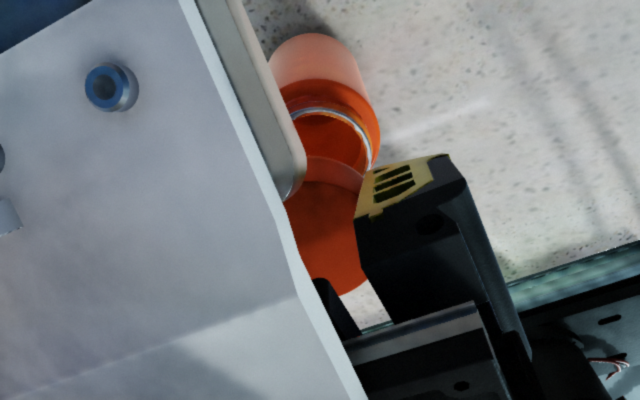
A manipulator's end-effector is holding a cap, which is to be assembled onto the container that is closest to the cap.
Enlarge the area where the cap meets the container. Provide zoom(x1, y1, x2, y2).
zoom(190, 50, 450, 310)
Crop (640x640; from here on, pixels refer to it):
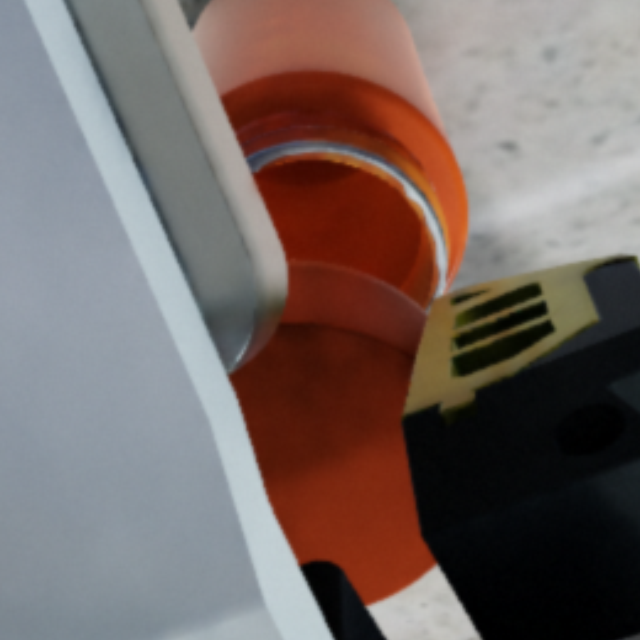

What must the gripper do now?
Swing the cap's tail end 2.0° right, pivoting on its leading end. Move the cap 3.2 mm right and 16.1 mm to the near side. Then push it straight on.

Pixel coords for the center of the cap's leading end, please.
(296, 409)

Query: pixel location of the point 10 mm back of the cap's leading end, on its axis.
(295, 447)

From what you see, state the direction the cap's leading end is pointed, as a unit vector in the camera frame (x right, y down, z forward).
[0.00, -0.52, 0.85]

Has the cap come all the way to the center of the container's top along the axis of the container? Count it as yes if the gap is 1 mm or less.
No

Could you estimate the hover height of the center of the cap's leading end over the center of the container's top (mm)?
12.7 mm

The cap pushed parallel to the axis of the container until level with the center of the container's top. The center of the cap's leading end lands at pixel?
(295, 366)

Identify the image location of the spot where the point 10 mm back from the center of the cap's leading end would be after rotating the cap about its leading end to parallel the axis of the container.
(297, 446)
